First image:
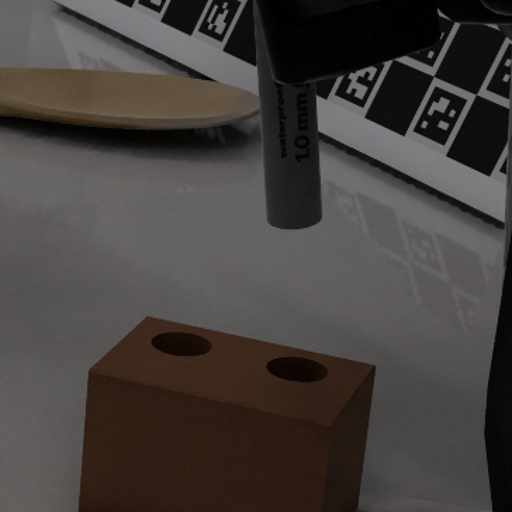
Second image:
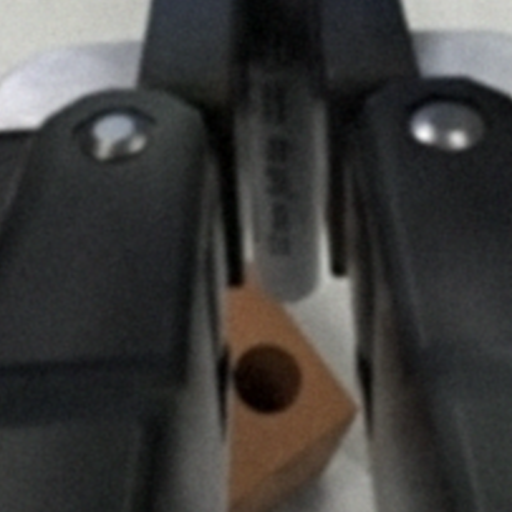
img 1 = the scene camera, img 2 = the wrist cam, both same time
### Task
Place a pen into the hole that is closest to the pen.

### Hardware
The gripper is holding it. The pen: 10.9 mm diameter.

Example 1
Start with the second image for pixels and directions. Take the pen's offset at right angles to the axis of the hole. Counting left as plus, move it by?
-3.1 mm
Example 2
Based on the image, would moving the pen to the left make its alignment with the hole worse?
Yes
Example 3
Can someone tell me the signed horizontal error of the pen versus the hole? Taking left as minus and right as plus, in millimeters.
-3.1 mm
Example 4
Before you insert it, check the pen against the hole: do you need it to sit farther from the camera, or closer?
Closer
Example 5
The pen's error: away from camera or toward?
Away from the camera.
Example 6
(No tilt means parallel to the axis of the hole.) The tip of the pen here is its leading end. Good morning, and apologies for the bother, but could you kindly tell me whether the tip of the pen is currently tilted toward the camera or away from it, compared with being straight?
Away
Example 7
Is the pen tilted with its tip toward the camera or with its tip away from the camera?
It's tilted 4° with its tip away from the camera.
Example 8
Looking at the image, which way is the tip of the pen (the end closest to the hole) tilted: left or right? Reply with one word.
right
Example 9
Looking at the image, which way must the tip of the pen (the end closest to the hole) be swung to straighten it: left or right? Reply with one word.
left
